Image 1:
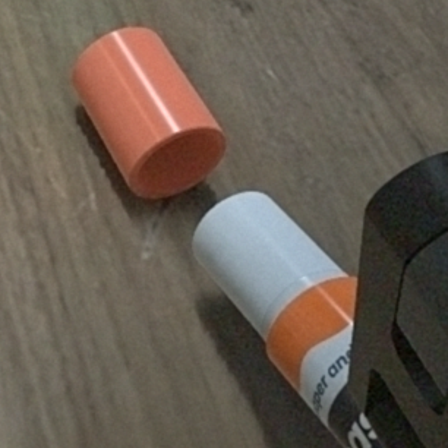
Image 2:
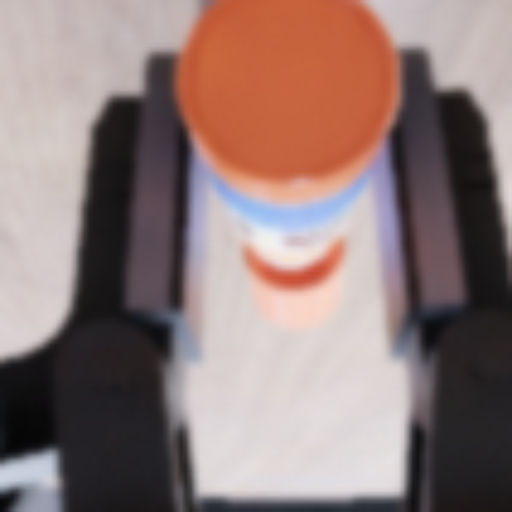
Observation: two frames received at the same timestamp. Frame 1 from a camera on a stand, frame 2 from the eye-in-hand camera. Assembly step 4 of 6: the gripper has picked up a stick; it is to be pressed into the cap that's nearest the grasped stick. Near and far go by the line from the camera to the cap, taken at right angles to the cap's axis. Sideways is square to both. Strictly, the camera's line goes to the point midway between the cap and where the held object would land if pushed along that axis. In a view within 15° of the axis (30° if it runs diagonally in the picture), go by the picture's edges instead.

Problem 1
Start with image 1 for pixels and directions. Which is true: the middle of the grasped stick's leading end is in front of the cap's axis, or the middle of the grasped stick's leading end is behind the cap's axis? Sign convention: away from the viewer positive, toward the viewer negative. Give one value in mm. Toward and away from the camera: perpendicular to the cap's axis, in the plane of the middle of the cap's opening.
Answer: -2.8

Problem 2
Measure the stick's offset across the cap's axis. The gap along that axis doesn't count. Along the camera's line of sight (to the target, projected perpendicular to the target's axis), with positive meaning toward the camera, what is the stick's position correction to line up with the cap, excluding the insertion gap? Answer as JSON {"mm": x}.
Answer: {"mm": -2.8}

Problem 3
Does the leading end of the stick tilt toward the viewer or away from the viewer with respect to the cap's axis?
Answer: Away

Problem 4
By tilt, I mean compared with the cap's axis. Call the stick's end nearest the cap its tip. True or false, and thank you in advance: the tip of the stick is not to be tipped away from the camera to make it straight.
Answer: True

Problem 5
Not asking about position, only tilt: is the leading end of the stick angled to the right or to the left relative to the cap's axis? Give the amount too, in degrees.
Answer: 8° left

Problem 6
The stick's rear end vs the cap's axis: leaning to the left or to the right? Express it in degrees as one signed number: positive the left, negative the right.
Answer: -8
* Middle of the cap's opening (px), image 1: (178, 164)
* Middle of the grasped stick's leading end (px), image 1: (233, 229)
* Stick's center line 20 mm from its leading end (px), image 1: (285, 285)
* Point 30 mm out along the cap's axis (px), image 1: (239, 263)
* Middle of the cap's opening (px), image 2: (294, 243)
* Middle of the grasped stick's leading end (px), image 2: (290, 222)
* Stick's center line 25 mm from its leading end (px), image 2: (290, 204)
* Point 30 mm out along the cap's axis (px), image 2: (291, 194)
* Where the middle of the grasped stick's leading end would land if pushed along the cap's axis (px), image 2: (292, 258)
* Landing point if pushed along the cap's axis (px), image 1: (185, 152)

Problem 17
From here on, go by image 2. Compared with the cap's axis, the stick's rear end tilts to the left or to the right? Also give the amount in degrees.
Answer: 0°
